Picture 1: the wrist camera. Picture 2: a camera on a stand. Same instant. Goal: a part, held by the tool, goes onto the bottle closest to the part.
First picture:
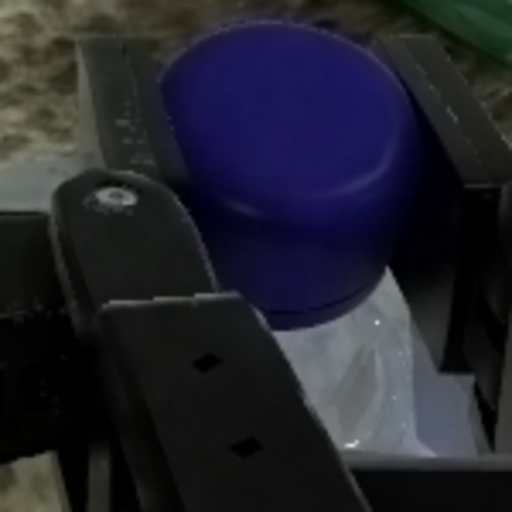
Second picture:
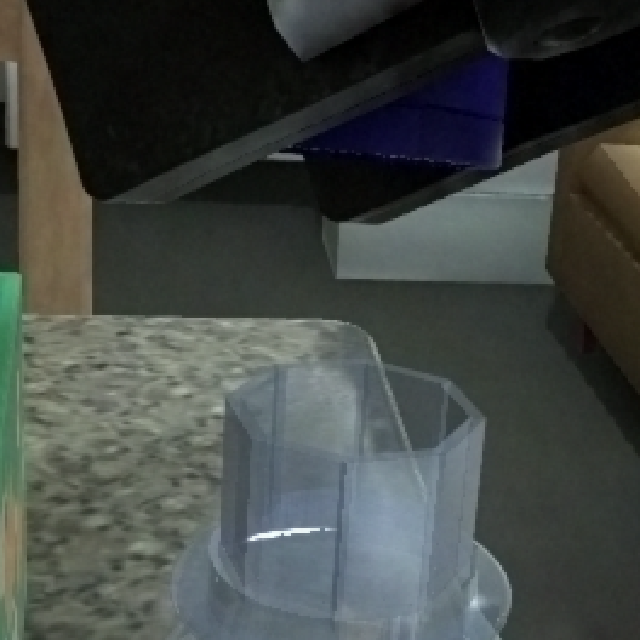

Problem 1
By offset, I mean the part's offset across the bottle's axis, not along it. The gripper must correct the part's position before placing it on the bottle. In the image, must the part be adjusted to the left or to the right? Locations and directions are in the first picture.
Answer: To the left
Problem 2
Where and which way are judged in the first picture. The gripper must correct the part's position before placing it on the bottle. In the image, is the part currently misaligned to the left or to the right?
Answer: To the right
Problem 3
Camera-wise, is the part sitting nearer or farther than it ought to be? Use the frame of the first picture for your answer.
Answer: farther
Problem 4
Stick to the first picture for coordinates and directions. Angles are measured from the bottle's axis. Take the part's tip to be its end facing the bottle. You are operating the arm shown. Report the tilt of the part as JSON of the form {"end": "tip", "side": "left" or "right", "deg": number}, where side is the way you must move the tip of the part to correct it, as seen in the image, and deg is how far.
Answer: {"end": "tip", "side": "right", "deg": 15}
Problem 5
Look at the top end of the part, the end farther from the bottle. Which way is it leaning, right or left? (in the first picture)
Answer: Right
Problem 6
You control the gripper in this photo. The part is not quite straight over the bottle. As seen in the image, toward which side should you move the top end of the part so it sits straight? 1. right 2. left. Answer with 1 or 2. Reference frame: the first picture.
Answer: 2
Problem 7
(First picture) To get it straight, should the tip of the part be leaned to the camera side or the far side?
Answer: Lean it 8° to the far side.
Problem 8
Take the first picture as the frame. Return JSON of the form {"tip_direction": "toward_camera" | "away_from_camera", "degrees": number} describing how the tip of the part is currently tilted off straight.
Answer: {"tip_direction": "toward_camera", "degrees": 8}
